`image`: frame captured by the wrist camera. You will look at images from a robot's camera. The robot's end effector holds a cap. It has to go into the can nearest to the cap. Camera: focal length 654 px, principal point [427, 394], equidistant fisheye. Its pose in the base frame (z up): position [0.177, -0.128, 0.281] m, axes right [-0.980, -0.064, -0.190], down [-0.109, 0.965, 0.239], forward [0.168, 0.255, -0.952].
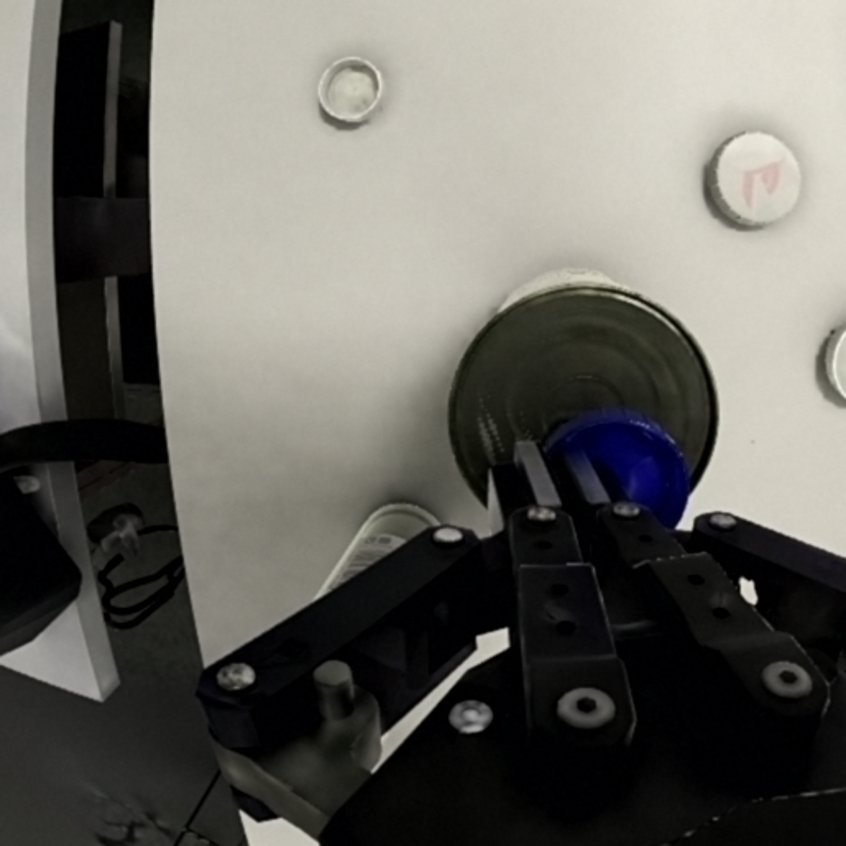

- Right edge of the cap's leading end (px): [680, 461]
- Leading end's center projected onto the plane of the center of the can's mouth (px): [607, 467]
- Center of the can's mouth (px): [584, 423]
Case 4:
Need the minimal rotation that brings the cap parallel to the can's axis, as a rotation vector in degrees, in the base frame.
[3, 1, 0]
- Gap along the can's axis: 6 mm
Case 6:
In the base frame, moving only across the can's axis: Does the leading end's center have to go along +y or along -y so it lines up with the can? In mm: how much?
12 mm -y
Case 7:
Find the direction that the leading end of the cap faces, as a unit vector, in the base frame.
[0.02, -0.05, -1.00]
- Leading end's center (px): [608, 475]
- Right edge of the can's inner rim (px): [715, 397]
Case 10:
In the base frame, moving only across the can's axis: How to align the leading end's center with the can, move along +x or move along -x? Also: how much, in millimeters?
8 mm +x
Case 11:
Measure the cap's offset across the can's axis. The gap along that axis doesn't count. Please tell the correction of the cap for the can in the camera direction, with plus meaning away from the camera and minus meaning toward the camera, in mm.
-14 mm
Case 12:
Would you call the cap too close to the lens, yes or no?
No
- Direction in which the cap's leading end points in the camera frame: [0.18, -0.29, 0.94]
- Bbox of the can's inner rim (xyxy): [450, 287, 715, 544]
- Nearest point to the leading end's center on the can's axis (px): [585, 430]
